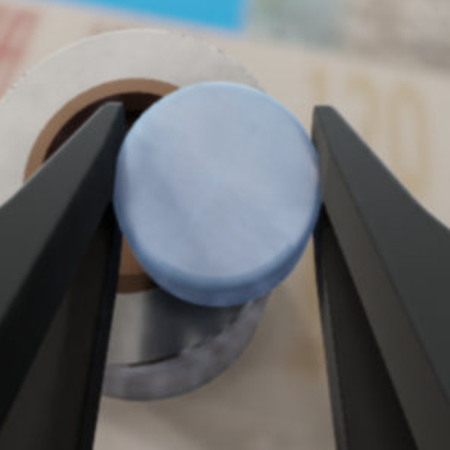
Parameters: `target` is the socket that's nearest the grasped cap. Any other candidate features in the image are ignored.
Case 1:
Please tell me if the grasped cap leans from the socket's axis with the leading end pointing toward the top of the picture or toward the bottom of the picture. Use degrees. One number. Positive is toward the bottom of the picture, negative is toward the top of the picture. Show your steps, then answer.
Leading end at (218, 203)
10 mm back along its center line: (217, 187)
If it were straight, that would be at (216, 188)
The difference has a component of 0.9 px toward the top of the picture
At about 6.74 px/mm, that's 0.9 / 6.74 = 0.1 mm
Its tail end leans asin(0.1 / 10) = 1° that way, so its leading end points toward the bottom of the picture
=> 1

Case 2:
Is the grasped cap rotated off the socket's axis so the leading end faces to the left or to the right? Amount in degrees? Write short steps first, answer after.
Leading end at (218, 203)
10 mm back along its center line: (217, 187)
If it were straight, that would be at (216, 188)
The difference has a component of 1.2 px to the right
At about 6.65 px/mm, that's 1.2 / 6.65 = 0.2 mm
Its tail end leans asin(0.2 / 10) = 1° that way, so its leading end points to the left
=> left, 1 degree

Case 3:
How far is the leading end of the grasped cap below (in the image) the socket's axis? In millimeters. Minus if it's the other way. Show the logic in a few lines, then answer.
Leading end at (218, 203), socket at (129, 177)
Gap along the axis ≈ 5.3 mm
Pushed straight in, it lands at (219, 210)
Its miss has a component of 34.0 px toward the bottom of the picture
Scale that way ≈ 5.95 px/mm
Offset = 34.0 / 5.95 = 5.7 mm
=> 5.7

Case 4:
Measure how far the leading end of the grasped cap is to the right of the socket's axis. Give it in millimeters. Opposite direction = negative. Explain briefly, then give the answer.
Leading end at (218, 203), socket at (129, 177)
Gap along the axis ≈ 5.3 mm
Pushed straight in, it lands at (219, 210)
Its miss has a component of 91.5 px to the right
Scale that way ≈ 5.83 px/mm
Offset = 91.5 / 5.83 = 15.7 mm
=> 15.7
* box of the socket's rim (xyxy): [38, 92, 219, 275]
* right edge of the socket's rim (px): (219, 176)
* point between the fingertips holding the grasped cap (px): (218, 133)
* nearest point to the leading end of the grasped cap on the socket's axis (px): (124, 169)
